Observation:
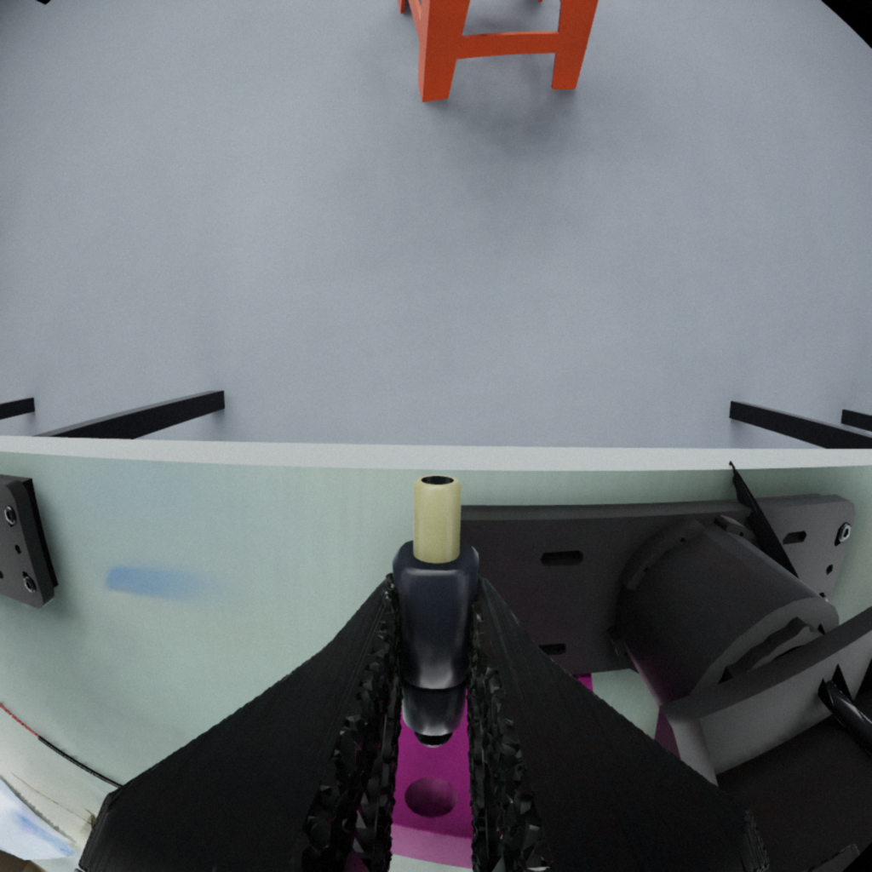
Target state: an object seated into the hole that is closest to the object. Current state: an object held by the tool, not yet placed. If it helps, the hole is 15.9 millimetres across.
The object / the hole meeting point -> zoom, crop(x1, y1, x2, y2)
crop(220, 510, 570, 860)
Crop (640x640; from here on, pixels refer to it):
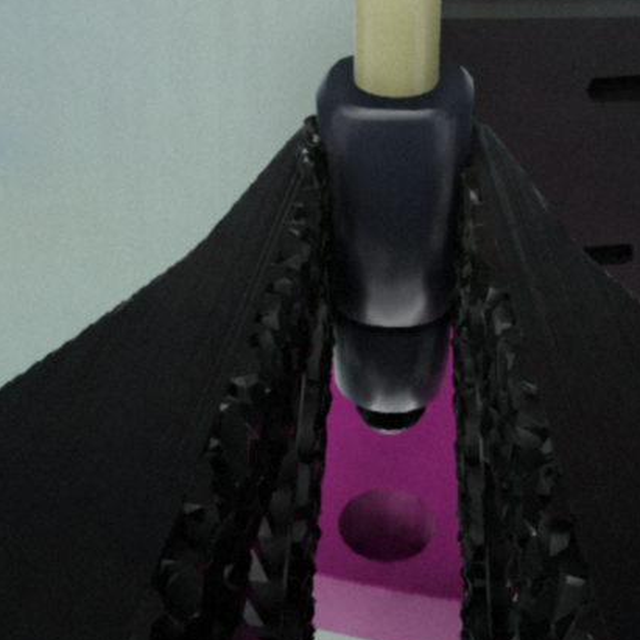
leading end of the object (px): [390, 414]
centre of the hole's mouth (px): [386, 524]
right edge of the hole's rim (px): [435, 525]
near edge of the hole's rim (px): [385, 562]
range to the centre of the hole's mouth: 15.0 cm
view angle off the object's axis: 42 degrees
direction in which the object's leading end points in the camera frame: [-0.01, 0.99, 0.17]
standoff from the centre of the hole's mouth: 35 mm
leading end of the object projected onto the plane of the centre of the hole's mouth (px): [385, 538]
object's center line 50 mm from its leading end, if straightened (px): [401, 107]
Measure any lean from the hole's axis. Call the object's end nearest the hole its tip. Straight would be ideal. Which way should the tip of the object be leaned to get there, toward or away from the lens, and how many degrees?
Away from the lens, 2°
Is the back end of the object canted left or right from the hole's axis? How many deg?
left, 1 degree
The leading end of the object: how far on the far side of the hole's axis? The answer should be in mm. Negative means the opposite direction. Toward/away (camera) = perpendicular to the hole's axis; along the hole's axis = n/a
-3
